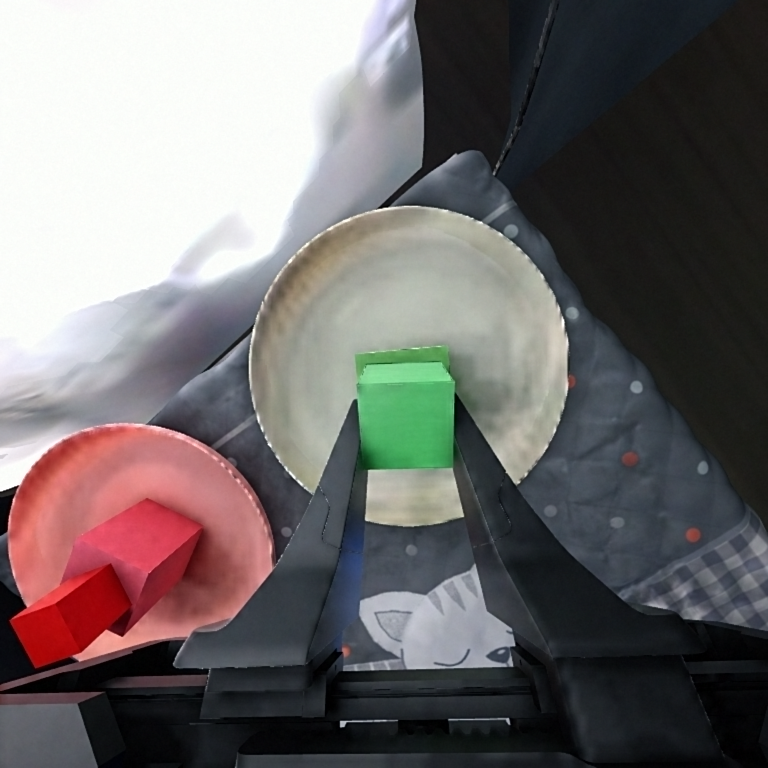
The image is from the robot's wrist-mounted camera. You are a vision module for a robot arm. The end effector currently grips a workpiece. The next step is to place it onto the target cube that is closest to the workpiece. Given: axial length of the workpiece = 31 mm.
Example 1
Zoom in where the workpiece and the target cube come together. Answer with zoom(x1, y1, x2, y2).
zoom(320, 290, 520, 490)
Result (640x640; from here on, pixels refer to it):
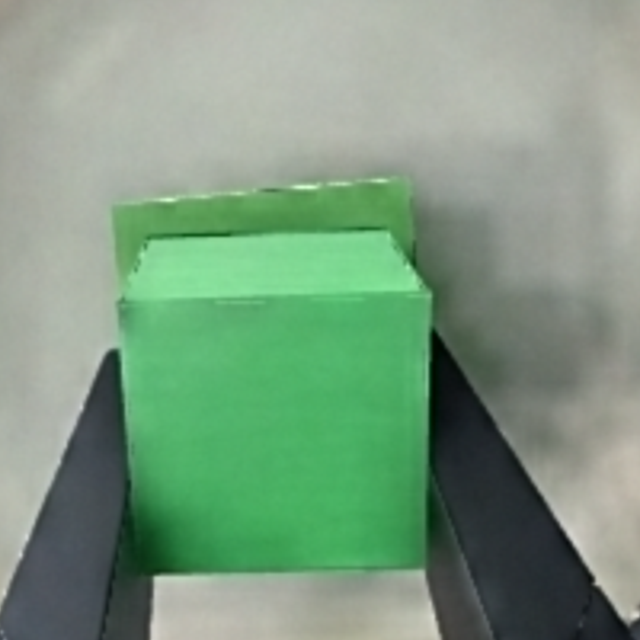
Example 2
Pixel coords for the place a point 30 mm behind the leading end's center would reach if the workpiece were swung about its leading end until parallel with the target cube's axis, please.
(269, 388)
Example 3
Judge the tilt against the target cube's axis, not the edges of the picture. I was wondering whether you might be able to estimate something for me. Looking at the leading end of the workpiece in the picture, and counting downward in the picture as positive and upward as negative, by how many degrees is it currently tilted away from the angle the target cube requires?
-10°
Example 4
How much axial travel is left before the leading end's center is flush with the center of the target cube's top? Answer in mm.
Can't tell exactly from nearly end-on: roughly 24 to 41 mm. A side view would help.
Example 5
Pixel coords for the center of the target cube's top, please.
(271, 339)
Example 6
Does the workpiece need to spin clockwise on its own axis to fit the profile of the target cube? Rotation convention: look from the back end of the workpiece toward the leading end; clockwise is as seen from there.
No
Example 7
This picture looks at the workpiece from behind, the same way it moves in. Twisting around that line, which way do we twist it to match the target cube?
Counterclockwise.
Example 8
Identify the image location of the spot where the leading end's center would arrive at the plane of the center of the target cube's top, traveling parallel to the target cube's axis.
(268, 314)
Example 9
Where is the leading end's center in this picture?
(269, 343)
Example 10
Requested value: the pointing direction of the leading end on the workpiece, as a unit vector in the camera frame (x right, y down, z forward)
[0.03, -0.27, 0.96]
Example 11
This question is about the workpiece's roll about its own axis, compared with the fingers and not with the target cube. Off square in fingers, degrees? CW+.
+3°
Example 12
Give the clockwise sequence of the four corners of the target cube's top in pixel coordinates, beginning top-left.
(110, 204), (411, 177), (431, 473), (138, 493)
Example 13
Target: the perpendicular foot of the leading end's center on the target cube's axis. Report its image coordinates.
(272, 375)
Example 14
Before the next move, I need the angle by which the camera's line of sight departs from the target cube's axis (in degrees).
9°
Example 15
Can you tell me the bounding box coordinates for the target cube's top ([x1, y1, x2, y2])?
[110, 177, 431, 493]
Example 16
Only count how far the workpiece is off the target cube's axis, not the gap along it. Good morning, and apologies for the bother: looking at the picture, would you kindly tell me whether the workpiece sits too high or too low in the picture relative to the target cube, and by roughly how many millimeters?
Too high, by 4.3 mm
